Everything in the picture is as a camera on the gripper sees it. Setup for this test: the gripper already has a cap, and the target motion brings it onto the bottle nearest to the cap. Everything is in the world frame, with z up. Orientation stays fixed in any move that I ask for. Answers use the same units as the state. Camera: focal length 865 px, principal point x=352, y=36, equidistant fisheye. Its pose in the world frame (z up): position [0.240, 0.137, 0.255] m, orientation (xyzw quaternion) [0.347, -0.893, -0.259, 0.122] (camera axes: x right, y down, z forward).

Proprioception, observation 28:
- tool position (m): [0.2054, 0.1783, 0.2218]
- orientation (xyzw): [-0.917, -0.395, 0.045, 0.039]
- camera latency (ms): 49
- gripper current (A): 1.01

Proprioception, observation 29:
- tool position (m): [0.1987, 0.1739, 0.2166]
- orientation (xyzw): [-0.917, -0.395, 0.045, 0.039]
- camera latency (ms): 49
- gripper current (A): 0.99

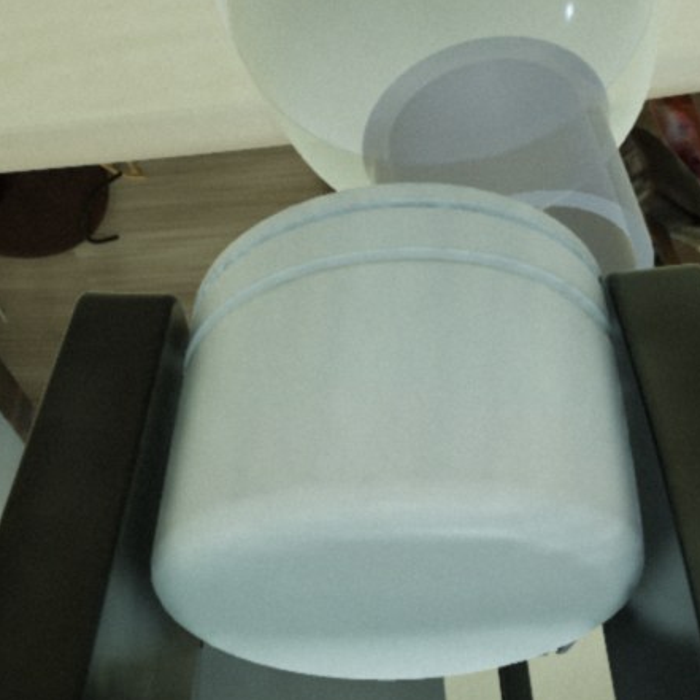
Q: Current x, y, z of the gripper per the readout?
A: [0.1987, 0.1739, 0.2166]
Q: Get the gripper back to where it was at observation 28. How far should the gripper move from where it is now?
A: [0.0067, 0.0044, 0.0052]
